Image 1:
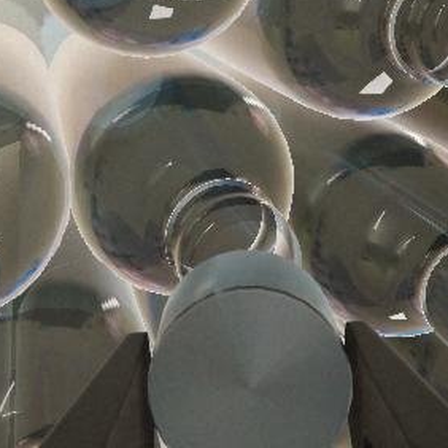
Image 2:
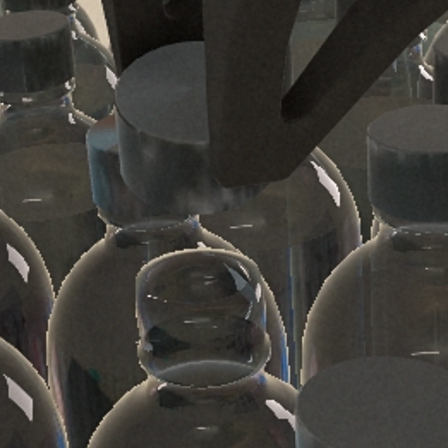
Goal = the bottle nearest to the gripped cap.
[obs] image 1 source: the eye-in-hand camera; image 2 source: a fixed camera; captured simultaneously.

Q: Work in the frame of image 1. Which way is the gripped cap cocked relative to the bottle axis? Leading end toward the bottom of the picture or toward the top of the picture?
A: down
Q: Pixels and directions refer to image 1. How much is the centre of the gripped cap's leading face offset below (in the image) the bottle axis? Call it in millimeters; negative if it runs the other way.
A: -2.7
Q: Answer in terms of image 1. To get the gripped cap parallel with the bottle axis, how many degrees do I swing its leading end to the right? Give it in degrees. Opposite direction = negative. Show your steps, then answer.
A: Leading end at (247, 336)
10 mm back along its center line: (248, 365)
If it were straight, that would be at (268, 371)
The difference has a component of 18.4 px to the left
At about 6.64 px/mm, that's 18.4 / 6.64 = 2.8 mm
Its tail end leans asin(2.8 / 10) = 16° that way, so its leading end points to the right
=> -16
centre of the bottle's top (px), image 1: (245, 267)
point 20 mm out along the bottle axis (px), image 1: (279, 315)
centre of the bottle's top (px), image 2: (197, 277)
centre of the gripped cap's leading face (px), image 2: (197, 160)
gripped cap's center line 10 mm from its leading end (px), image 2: (195, 118)
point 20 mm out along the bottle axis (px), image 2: (189, 185)
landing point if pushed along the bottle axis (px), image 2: (209, 299)
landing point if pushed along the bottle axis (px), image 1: (203, 261)
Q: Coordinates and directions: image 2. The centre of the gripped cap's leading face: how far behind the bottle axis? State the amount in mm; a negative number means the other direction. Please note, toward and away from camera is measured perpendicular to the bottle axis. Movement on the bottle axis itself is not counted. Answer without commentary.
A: -9.1
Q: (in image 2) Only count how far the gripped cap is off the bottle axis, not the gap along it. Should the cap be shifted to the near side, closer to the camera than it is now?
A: No
